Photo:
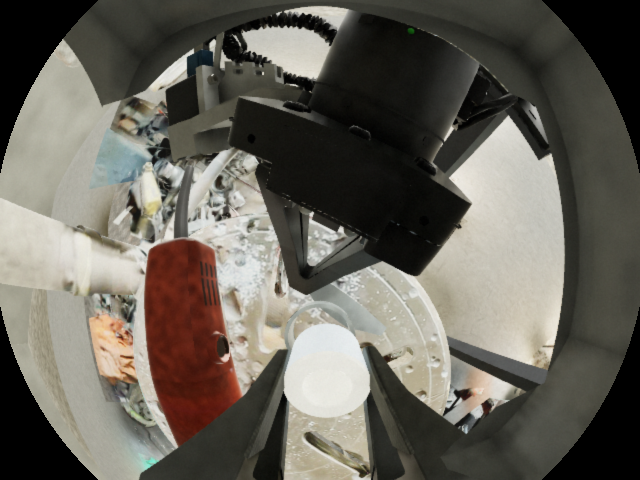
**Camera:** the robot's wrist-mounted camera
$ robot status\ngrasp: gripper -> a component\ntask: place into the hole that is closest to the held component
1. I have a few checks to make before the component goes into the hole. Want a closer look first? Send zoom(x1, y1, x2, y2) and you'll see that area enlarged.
zoom(260, 290, 380, 410)
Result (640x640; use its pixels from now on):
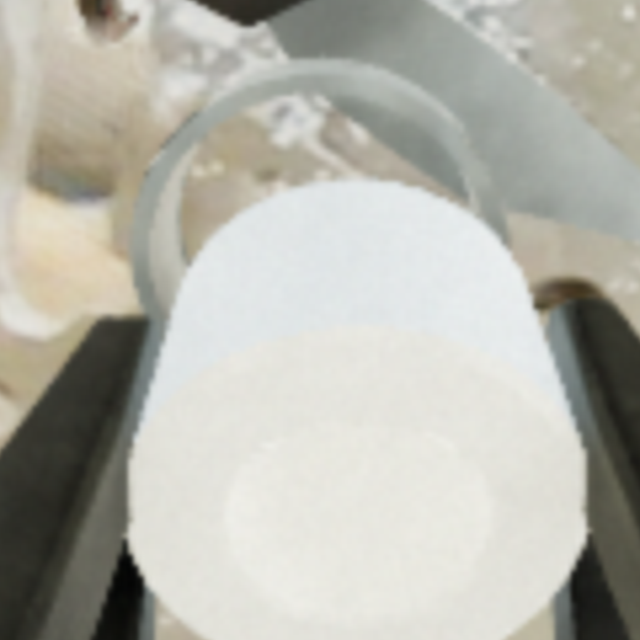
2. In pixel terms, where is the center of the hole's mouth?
(317, 258)
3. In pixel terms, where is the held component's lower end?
(353, 335)
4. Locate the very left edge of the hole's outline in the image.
(149, 253)
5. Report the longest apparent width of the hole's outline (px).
338
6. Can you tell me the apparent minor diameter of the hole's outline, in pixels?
316
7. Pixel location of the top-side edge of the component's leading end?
(354, 174)
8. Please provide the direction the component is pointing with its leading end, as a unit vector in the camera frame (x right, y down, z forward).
[0.01, 0.01, 1.00]
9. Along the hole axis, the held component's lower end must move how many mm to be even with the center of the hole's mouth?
Can't tell exactly from nearly end-on: about 0 to 14 mm. A look from the side would help.
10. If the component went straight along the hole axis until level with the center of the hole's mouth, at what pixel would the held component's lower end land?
(353, 311)
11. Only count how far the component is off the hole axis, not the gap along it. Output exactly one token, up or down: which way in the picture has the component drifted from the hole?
down
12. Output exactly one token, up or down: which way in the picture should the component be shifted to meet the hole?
up
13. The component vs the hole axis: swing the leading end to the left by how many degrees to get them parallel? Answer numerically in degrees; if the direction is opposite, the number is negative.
-1
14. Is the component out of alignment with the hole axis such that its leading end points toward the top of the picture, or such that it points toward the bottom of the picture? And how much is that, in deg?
11 degrees up
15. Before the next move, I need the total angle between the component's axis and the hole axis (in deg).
11
